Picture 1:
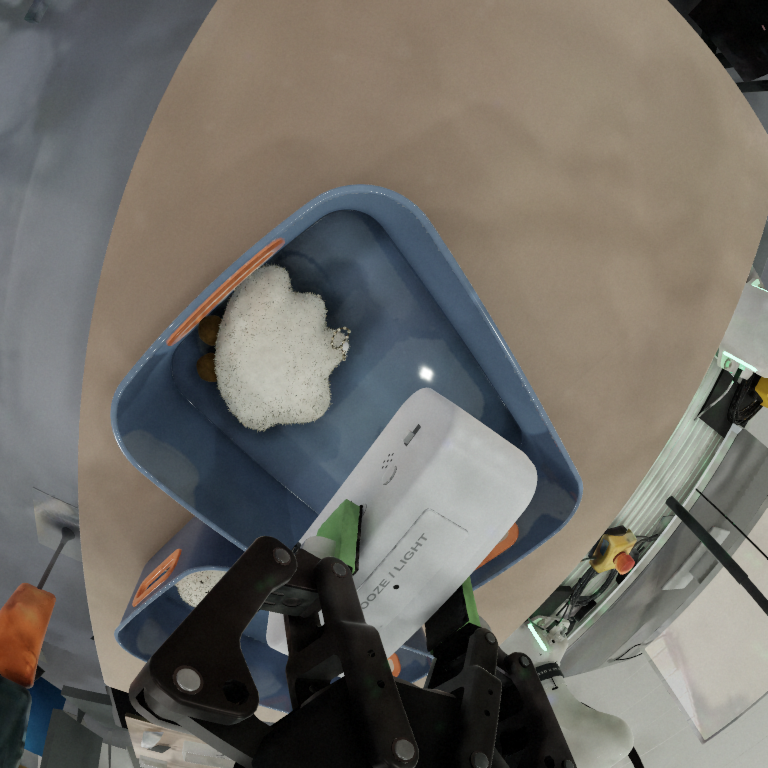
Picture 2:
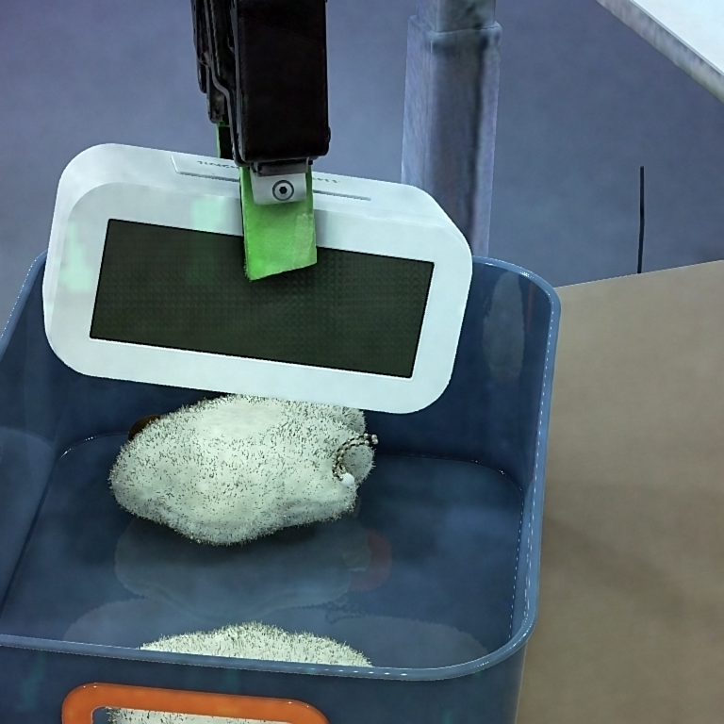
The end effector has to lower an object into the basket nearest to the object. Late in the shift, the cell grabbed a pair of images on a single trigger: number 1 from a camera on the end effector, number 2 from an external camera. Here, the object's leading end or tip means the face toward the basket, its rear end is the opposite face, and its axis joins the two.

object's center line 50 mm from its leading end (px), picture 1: (391, 558)
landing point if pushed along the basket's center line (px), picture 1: (369, 484)
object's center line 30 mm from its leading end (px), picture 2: (251, 292)
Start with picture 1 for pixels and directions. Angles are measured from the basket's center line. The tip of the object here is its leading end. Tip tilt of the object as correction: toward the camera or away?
As correction, the tip should be tilted 14° toward the camera.
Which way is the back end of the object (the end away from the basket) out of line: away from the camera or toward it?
Toward it
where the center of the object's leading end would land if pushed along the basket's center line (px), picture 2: (235, 428)
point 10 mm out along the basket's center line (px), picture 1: (386, 490)
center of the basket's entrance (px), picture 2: (257, 434)
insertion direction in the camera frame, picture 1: [-0.18, -0.40, 0.90]
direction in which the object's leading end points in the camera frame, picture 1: [-0.15, -0.16, 0.98]
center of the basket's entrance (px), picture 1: (383, 479)
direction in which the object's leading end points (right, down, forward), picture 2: [-0.18, 0.94, 0.29]
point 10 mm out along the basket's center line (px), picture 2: (257, 408)
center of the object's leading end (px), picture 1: (375, 507)
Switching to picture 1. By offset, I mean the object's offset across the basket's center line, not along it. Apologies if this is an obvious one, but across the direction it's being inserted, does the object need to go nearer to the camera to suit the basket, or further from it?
nearer
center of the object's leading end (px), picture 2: (236, 376)
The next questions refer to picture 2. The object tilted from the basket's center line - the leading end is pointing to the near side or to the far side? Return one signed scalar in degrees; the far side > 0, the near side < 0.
-11
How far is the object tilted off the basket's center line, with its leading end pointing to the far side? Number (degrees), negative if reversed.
-11
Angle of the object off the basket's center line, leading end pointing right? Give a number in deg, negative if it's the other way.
-9
